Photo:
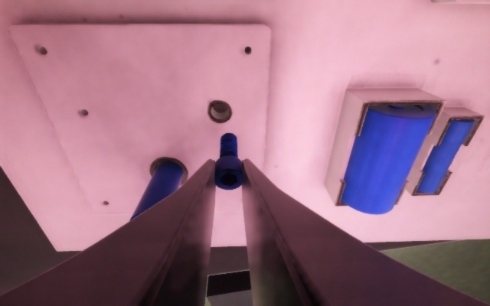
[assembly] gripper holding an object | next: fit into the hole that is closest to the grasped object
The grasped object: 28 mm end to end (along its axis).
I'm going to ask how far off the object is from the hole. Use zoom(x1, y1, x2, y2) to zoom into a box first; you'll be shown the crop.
zoom(160, 80, 290, 210)
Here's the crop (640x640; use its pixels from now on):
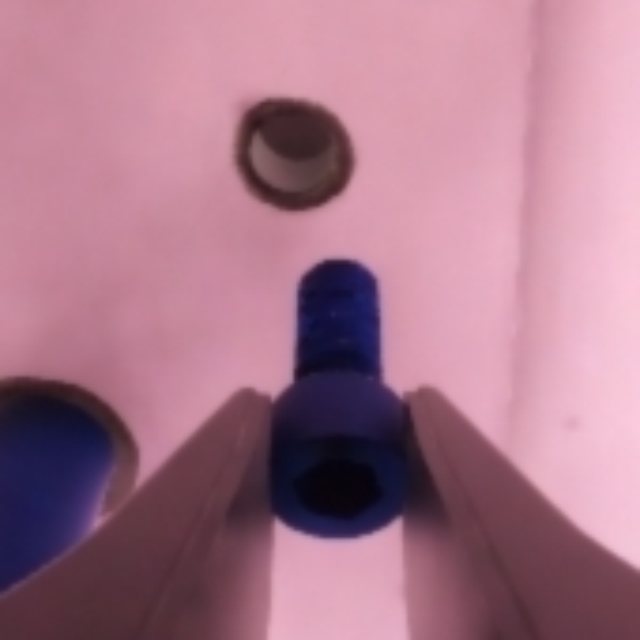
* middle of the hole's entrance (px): (292, 155)
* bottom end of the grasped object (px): (338, 288)
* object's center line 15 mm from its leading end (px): (338, 386)
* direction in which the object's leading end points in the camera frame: [-0.05, -0.64, 0.77]
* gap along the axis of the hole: 11.0 mm
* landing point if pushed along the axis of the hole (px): (340, 242)
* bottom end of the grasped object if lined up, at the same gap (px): (285, 197)
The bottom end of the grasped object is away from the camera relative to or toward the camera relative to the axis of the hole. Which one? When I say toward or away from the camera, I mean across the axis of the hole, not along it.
away
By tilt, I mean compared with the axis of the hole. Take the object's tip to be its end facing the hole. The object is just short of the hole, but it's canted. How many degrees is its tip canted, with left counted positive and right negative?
+2°
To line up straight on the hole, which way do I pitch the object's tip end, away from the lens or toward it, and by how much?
Away from the lens, 8°
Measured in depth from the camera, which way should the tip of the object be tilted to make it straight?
Away from the camera
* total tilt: 8°
